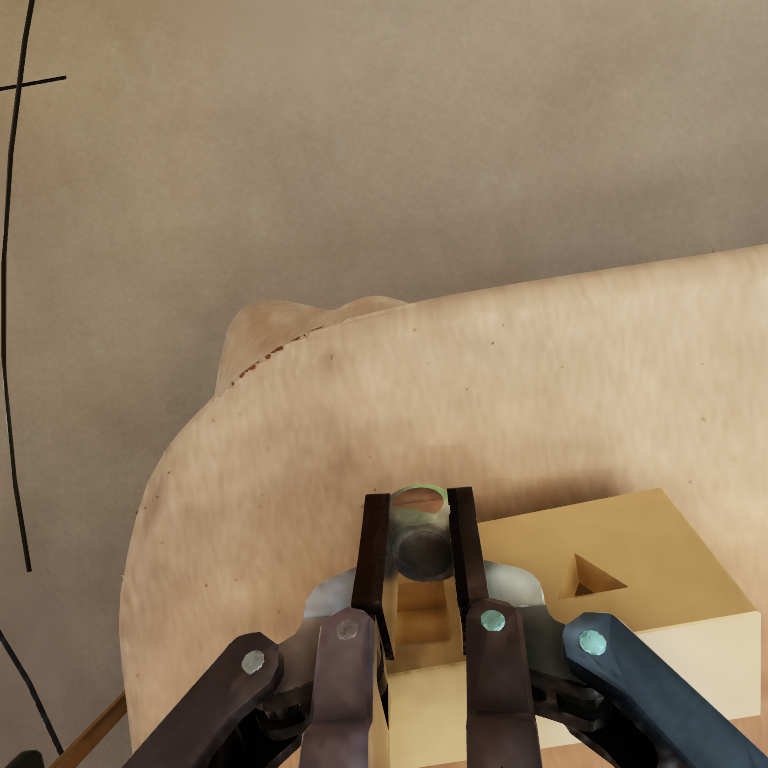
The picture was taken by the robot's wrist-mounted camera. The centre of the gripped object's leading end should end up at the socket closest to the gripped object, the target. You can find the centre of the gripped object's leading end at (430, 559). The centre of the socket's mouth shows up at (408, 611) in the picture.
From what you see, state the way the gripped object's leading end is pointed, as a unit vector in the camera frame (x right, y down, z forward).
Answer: [0.22, 0.90, 0.37]
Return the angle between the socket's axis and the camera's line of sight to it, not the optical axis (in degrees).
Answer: 46.7°
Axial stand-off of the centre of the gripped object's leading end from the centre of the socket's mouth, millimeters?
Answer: 14.4 mm
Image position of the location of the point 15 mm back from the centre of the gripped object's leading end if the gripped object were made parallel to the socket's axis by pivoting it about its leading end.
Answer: (418, 516)
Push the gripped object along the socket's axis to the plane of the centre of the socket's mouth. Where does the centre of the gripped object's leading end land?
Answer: (440, 599)
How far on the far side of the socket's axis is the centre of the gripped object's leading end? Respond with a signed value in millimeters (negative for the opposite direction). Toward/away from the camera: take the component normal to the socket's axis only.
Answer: 1.0
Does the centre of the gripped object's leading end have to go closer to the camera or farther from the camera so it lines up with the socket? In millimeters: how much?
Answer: Closer, 1.0 mm
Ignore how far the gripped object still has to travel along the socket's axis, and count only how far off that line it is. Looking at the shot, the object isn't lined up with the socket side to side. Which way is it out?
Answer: Right
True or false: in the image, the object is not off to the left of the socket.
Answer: True
